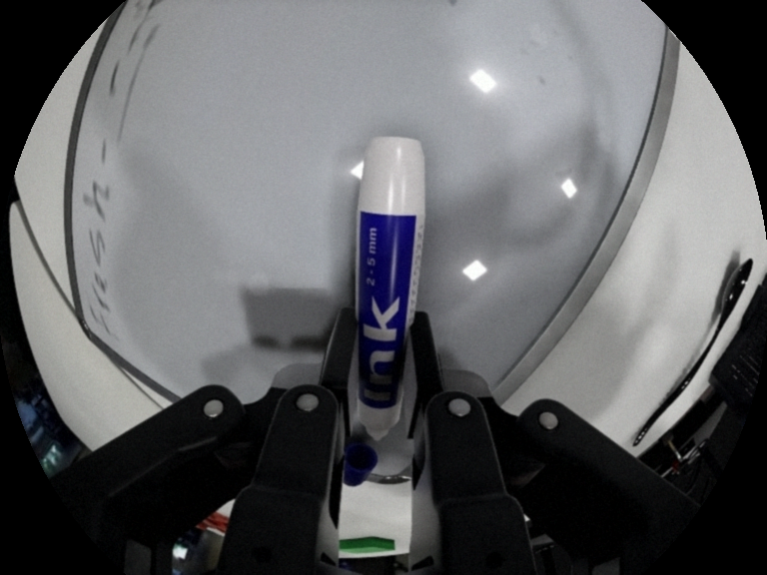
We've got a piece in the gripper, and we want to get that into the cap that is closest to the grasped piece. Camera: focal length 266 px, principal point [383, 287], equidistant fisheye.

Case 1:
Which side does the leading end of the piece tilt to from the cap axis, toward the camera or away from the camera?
Away
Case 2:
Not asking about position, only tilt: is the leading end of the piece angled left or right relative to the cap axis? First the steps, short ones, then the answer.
Leading end at [377, 437]
50 mm back along its center line: [382, 356]
If it were straight, that would be at [412, 359]
The difference has a component of 28.2 px left
At about 2.92 px/mm, that's 28.2 / 2.92 = 9.7 mm
Its back end leans asin(9.7 / 50) = 11° that way, so its leading end points right
=> Right
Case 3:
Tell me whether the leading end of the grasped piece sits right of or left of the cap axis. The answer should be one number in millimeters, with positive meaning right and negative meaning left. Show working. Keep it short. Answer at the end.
Leading end at [377, 437], cap at [360, 457]
Gap along the axis ≈ 21.4 mm
Pushed straight in, it lands at [367, 457]
Its miss has a component of 6.3 px right
Scale that way ≈ 1.94 px/mm
Offset = 6.3 / 1.94 = 3.2 mm
=> 3.2
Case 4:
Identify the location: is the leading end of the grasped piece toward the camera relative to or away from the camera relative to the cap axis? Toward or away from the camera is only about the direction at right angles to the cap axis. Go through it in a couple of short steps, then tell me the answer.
Leading end at [377, 437], cap at [360, 457]
Gap along the axis ≈ 21.4 mm
Pushed straight in, it lands at [367, 457]
Its miss has a component of 2.5 px away from the camera
Scale that way ≈ 1.58 px/mm
Offset = 2.5 / 1.58 = 1.6 mm
=> Away
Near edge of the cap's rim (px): [354, 468]
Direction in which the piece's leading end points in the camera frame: [-0.05, 0.91, 0.42]
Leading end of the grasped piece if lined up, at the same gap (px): [369, 436]
